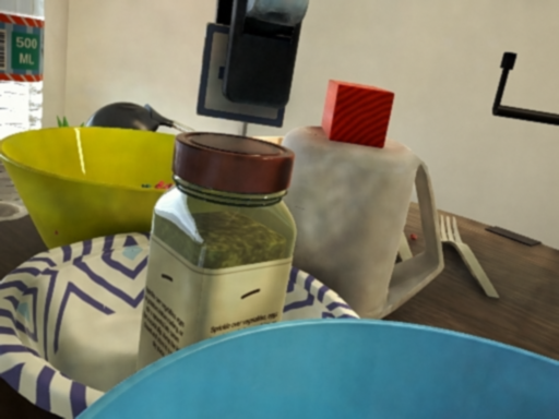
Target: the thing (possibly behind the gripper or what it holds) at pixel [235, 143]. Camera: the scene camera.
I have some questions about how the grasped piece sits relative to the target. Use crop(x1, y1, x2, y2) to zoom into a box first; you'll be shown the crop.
crop(140, 40, 340, 240)
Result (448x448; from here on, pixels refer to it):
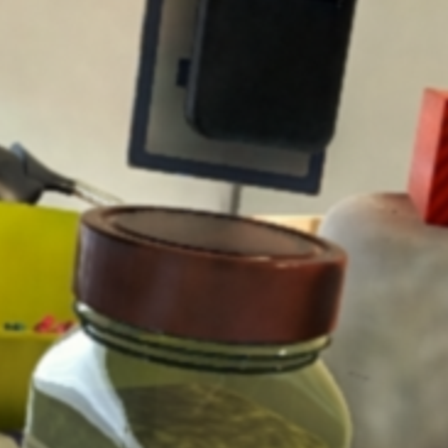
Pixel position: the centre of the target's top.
(215, 231)
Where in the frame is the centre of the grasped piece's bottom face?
(222, 172)
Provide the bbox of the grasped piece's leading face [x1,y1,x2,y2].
[124, 149, 321, 198]
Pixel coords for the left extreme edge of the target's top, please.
(78, 211)
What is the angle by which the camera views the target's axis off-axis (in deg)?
80
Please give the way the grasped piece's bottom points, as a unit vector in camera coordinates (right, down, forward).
[-0.16, 0.95, 0.27]
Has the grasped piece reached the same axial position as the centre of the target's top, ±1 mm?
no
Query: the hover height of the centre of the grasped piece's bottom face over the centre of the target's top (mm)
8.9
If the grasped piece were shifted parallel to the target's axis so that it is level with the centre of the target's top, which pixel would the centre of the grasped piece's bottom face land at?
(215, 225)
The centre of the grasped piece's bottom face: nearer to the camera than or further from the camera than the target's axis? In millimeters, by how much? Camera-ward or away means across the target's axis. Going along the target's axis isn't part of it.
Unclear from this view: probably between 0.0 mm and 10.0 mm further. A closer look or another angle would help.
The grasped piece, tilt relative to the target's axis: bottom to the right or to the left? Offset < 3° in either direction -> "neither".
neither
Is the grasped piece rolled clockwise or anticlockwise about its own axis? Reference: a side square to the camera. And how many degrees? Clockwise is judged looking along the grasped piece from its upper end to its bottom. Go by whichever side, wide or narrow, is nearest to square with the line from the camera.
2° anticlockwise
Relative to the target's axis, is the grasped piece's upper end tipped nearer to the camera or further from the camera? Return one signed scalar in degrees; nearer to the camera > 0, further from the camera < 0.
-1
